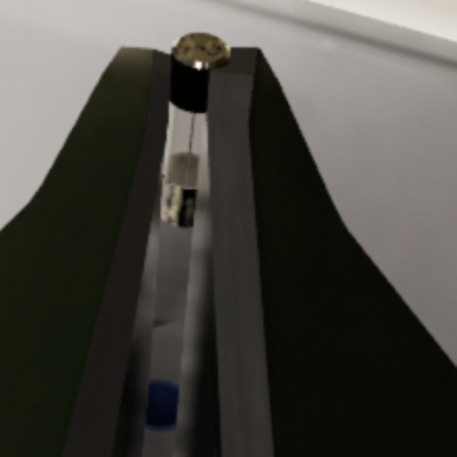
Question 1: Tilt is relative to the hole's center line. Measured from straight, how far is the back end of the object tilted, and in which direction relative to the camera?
5°, toward the camera
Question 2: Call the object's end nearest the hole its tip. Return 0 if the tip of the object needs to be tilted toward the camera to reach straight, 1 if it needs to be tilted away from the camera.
0
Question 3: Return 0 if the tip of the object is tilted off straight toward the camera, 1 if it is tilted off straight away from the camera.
1
